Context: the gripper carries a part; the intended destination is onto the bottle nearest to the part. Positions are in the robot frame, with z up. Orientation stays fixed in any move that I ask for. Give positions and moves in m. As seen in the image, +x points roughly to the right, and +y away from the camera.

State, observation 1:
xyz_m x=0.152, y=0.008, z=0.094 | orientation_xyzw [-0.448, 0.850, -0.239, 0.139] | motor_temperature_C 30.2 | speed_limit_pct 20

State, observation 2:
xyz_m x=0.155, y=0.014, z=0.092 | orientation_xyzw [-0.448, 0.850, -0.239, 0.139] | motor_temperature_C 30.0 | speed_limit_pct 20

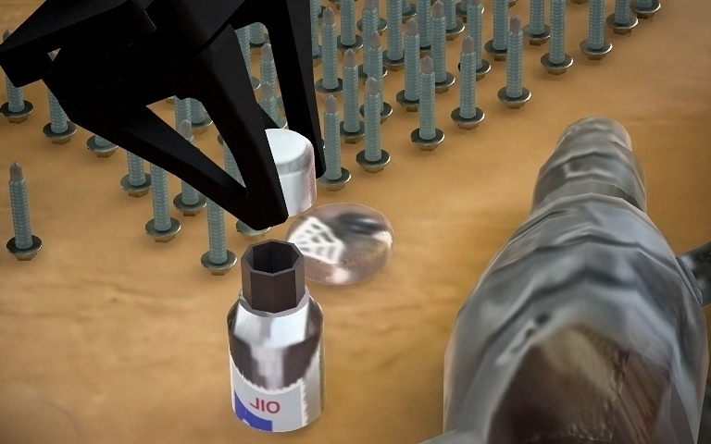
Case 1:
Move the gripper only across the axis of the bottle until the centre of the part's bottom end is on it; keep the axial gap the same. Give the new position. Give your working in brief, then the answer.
Now at x=0.155, y=0.014, z=0.092
Move by x=-0.003, y=0.001, z=0.000
x: 0.155 - 0.003 = 0.152
y: 0.014 + 0.001 = 0.015
z: 0.092 + 0.000 = 0.092
So: x=0.152, y=0.015, z=0.092
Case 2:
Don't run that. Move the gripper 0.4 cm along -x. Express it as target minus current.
x=-0.004, y=0.000, z=0.000
